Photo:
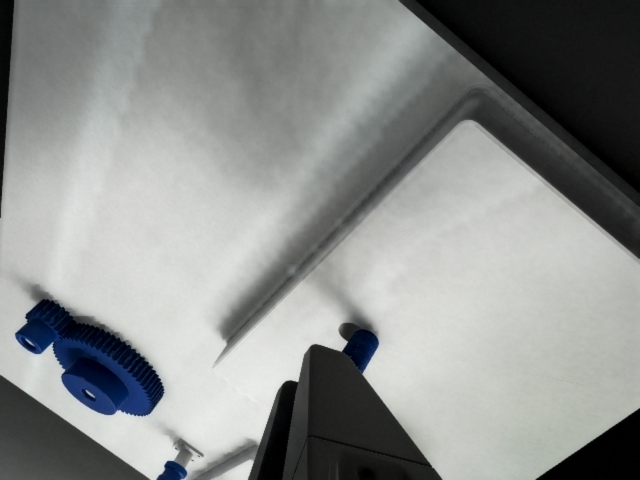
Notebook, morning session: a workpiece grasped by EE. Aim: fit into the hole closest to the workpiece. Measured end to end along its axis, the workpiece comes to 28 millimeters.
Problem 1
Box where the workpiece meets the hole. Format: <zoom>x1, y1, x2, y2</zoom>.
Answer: <zoom>310, 310, 410, 410</zoom>
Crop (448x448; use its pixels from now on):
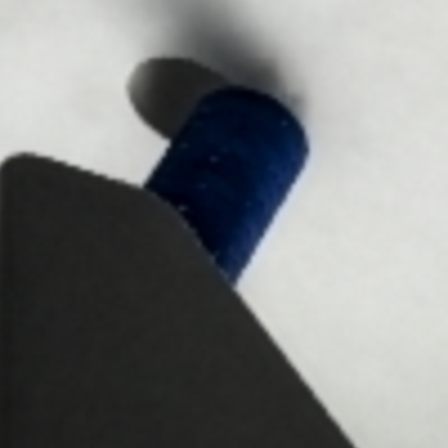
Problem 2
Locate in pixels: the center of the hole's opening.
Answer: (189, 106)
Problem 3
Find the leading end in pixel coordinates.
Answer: (250, 134)
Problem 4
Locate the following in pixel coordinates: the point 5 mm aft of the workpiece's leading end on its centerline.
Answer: (223, 178)
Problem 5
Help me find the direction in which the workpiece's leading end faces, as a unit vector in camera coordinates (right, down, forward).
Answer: [0.43, -0.41, 0.81]
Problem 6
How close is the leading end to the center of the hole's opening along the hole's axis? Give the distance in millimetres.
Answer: 1.2 mm
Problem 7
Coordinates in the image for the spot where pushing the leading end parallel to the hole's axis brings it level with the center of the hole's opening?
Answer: (256, 121)
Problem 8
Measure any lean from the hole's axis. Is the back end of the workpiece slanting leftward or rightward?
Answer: It slants leftward.
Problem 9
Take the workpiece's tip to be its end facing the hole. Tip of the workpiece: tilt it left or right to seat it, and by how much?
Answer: Left by 6°
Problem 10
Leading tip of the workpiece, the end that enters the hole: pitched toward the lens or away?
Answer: Away
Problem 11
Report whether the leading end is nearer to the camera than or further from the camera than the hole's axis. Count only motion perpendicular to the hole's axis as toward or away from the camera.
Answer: Nearer
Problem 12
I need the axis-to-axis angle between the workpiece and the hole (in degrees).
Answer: 13°
